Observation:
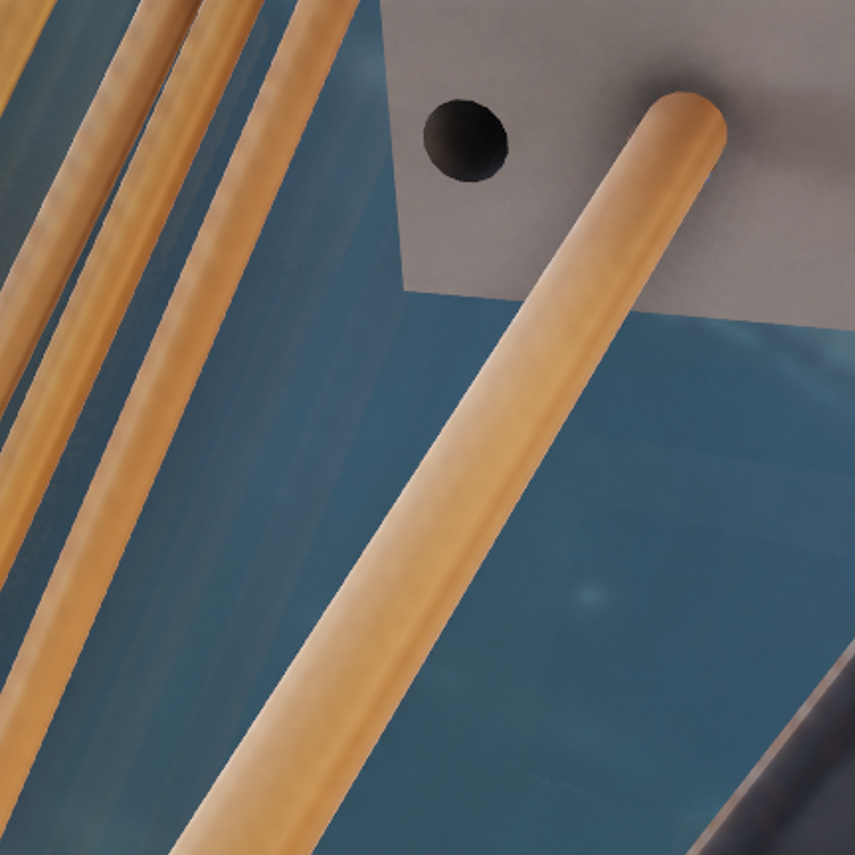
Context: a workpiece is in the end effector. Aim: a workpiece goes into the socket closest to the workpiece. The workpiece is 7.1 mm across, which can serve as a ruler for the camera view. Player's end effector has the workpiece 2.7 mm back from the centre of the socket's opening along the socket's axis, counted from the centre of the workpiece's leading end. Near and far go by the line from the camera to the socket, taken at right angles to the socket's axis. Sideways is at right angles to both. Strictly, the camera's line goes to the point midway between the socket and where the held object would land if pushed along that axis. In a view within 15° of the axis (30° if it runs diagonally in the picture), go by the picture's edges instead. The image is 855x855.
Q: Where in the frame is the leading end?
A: (686, 129)
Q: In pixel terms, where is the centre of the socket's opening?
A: (670, 153)
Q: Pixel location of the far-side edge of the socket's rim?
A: (649, 190)
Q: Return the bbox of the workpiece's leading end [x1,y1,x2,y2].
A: [645, 89, 728, 168]
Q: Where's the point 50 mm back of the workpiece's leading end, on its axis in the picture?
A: (498, 435)
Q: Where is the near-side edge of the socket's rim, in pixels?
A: (692, 116)
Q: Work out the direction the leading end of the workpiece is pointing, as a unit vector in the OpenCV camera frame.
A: [0.41, -0.58, 0.70]
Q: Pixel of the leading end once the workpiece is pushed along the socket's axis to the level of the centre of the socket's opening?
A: (694, 115)
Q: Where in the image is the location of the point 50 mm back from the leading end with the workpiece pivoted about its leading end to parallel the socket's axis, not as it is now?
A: (507, 432)
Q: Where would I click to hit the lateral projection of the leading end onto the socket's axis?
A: (662, 167)
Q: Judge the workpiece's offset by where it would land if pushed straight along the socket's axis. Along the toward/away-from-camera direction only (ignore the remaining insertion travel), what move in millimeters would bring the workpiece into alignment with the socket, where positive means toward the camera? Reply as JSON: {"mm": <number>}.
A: {"mm": -4}
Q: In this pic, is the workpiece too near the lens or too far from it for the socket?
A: Too near
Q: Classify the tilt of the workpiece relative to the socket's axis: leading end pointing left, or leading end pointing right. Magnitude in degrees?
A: 0 deg
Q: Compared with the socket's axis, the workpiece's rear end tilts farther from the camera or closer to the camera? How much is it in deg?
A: Farther, 1 deg
